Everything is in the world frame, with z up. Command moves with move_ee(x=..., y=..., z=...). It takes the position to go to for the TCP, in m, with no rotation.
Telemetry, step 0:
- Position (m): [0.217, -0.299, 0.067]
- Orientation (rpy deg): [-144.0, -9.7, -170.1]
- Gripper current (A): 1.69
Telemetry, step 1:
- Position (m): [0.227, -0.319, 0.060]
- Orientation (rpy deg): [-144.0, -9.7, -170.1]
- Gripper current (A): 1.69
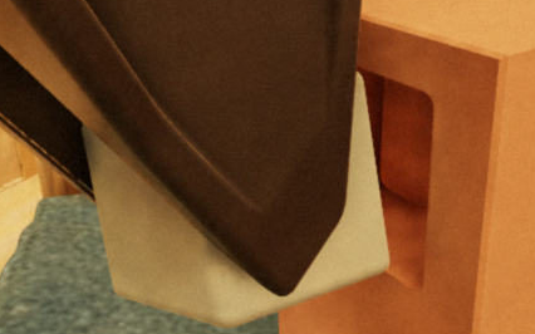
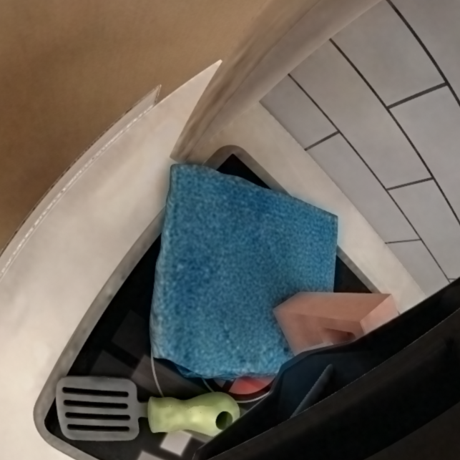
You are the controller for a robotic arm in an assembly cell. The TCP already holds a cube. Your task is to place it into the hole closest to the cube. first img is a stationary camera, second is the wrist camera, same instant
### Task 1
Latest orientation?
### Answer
[-144.0, -9.7, -170.1]
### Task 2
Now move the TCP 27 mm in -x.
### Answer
move_ee(x=0.200, y=-0.319, z=0.060)
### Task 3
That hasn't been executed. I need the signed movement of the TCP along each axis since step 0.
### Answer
[0.010, -0.020, -0.007]
